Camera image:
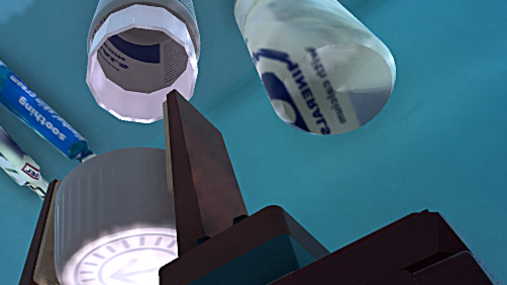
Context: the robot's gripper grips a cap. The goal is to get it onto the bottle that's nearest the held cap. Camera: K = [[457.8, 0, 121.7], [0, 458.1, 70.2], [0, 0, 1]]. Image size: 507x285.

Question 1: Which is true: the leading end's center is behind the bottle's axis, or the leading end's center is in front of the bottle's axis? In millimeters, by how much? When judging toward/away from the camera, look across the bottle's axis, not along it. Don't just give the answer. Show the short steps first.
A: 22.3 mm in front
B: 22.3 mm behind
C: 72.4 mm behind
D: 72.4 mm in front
Leading end at (131, 198), bottle at (141, 75)
Gap along the axis ≈ 39.0 mm
Pushed straight on, it lands at (136, 127)
Its miss has a component of 51.6 px away from the viewer
Scale that way ≈ 2.31 px/mm
Offset = 51.6 / 2.31 = 22.3 mm
=> B
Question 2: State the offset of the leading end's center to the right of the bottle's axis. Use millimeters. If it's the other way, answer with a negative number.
-0.3
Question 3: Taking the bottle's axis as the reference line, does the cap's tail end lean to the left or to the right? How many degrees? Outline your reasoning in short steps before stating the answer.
Leading end at (131, 198)
20 mm back along its center line: (139, 259)
If it were straight, that would be at (127, 250)
The difference has a component of 12.1 px to the right
At about 3.69 px/mm, that's 12.1 / 3.69 = 3.3 mm
Its tail end leans asin(3.3 / 20) = 9° that way, so its leading end points to the left
=> Right, 9 degrees
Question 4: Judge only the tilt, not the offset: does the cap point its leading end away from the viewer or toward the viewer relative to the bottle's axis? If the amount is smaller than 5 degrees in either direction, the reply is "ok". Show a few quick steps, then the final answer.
If it were straight, the cap would be seen about 43° from end-on
It's seen about 54° from end-on
Its tail end leans 54 - 43 = 11° away from the viewer, so its leading end points toward the viewer
=> Toward
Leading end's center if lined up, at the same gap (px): (136, 138)
